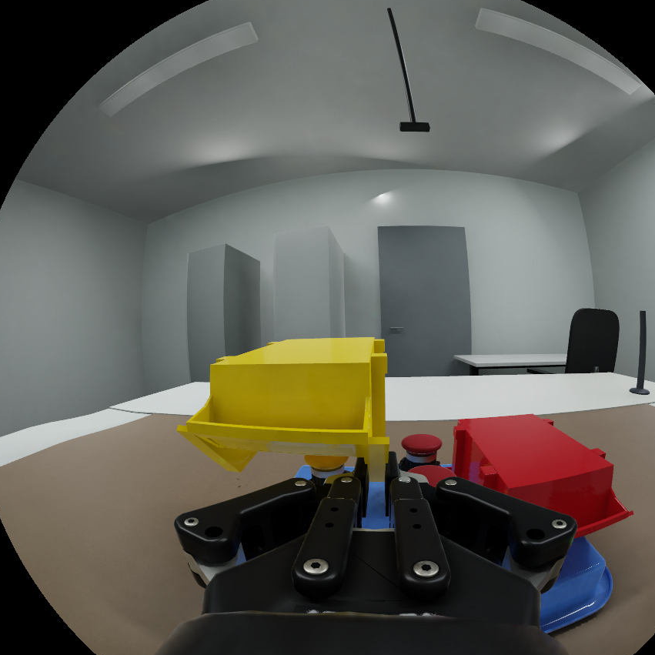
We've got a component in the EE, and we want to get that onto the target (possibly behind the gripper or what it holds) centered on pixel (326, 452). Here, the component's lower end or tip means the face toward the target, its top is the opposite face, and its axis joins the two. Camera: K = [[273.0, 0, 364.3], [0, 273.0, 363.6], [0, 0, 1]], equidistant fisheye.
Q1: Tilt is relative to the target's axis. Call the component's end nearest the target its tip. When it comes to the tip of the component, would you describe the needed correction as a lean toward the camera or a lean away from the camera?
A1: Toward

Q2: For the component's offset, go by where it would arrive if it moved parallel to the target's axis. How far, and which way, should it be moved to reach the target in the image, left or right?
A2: 3 mm right
